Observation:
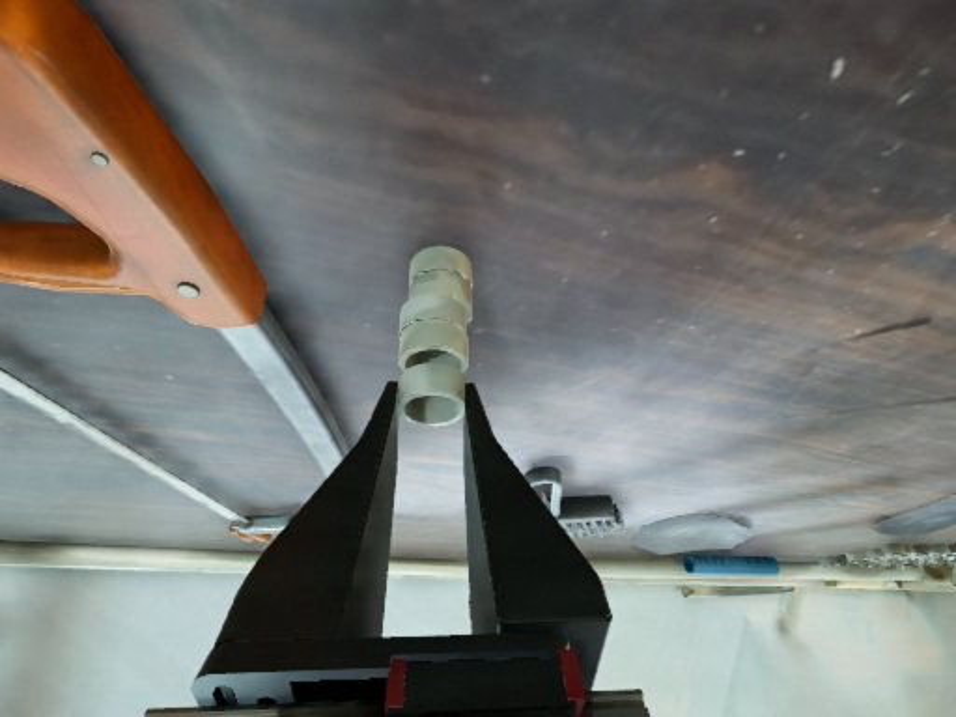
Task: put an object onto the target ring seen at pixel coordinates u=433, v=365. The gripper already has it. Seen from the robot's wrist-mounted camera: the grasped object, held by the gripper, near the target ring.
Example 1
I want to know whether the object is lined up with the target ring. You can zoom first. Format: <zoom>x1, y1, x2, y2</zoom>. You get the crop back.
<zoom>310, 290, 500, 480</zoom>
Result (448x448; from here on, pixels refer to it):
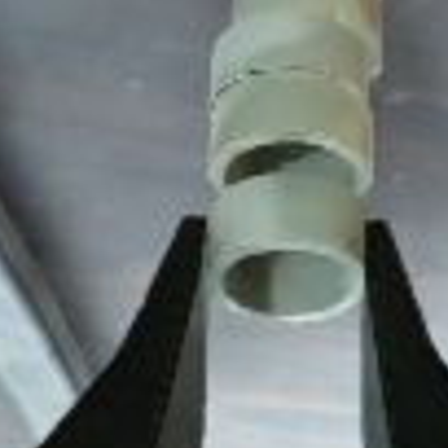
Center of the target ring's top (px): (290, 178)
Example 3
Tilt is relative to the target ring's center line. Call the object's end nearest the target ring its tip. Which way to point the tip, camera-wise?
Toward the camera.
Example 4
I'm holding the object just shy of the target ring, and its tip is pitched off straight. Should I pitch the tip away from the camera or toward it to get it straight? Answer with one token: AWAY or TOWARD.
TOWARD
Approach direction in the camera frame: [-0.03, -0.84, 0.54]
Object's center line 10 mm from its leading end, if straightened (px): (288, 283)
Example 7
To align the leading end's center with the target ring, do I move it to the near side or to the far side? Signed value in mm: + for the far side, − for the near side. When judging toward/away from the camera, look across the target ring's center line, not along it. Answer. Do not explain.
-7.6
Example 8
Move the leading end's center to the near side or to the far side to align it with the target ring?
Near side
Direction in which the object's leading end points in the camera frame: [-0.03, -0.81, 0.58]
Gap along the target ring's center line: 1.3 mm
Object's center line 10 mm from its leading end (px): (287, 281)
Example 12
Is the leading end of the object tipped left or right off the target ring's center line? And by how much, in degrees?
0 deg
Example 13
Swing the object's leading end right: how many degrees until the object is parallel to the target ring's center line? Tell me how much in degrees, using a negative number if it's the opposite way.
0
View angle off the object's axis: 57 deg
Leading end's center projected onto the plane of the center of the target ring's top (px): (289, 208)
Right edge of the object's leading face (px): (368, 218)
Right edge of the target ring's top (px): (372, 179)
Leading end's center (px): (289, 216)
